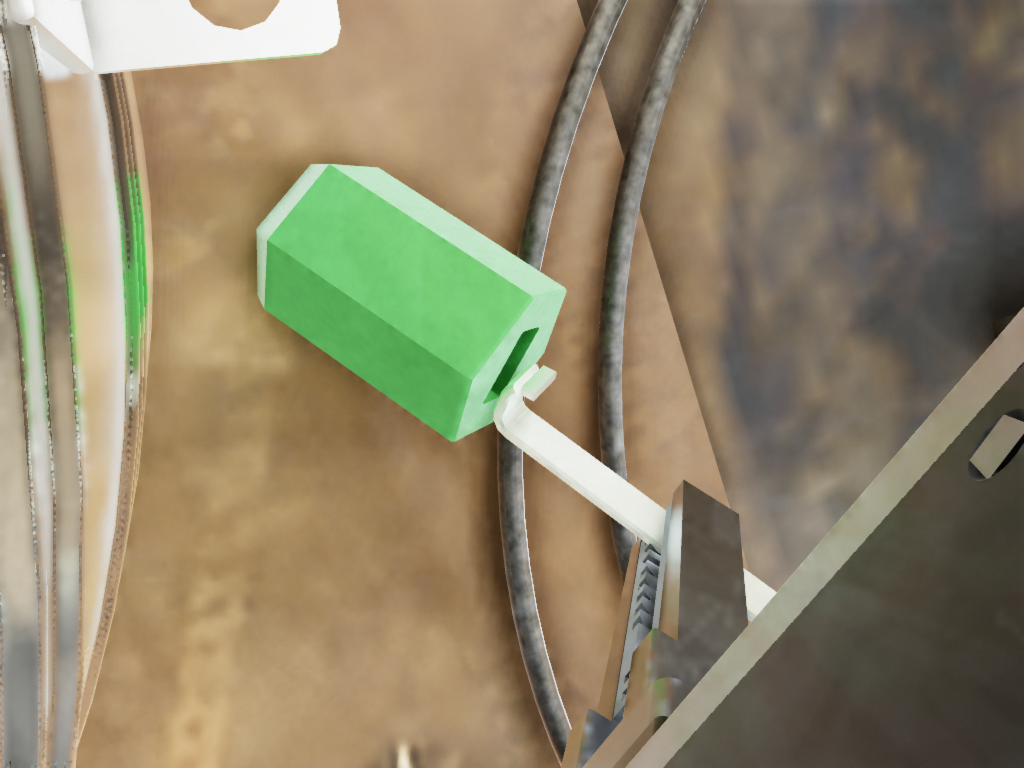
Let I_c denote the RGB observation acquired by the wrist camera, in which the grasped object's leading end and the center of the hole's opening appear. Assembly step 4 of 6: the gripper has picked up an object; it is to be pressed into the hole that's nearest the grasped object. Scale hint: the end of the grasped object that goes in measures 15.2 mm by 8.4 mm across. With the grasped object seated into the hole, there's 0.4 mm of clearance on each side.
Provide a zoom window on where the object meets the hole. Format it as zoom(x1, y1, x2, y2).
zoom(440, 250, 770, 580)
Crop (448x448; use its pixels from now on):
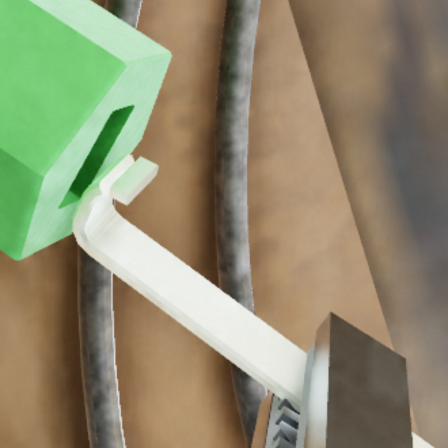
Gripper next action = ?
Tilt the object's tail end 2° toward the top of the picture and 3° to the near side, pivoting on its leading end. Roll it 27° clockwise, as seen from its tail end. Move the object 4.1 mm toward the top of the picture and 4.8 mm to the near side. Then guide it straight in.
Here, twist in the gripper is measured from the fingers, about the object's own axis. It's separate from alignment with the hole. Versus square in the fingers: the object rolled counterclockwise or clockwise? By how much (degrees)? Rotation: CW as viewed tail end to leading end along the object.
Counterclockwise, 24°
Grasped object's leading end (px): (92, 188)
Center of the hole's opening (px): (97, 156)
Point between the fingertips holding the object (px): (331, 385)
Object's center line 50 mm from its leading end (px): (389, 407)
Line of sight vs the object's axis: 79°
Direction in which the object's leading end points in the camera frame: [-0.79, -0.58, 0.18]
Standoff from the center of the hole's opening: 0.9 mm
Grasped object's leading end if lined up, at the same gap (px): (102, 160)
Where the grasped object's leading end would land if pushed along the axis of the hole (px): (87, 185)
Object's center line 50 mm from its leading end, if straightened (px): (398, 397)
